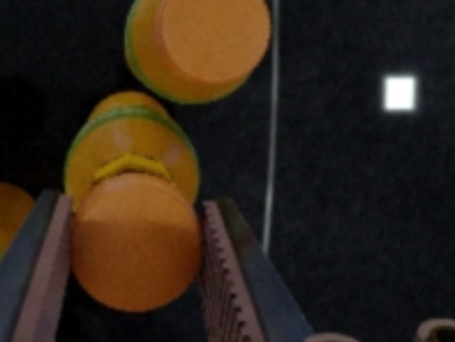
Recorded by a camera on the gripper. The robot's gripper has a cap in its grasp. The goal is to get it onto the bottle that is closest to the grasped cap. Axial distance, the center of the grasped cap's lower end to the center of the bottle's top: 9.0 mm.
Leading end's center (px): (134, 235)
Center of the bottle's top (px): (133, 210)
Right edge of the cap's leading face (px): (198, 230)
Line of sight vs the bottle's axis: 16 degrees
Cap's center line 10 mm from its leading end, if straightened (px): (135, 248)
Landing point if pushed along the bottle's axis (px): (134, 224)
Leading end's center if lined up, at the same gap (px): (134, 220)

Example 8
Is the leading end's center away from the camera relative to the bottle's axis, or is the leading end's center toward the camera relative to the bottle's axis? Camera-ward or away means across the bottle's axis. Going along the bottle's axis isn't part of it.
Away

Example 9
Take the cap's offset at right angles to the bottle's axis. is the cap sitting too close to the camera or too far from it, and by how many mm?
too far from the camera, 4.1 mm

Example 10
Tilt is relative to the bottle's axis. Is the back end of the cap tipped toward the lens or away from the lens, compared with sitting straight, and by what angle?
Toward the lens, 6°

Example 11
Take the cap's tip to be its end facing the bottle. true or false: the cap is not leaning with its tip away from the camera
false
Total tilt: 6 degrees
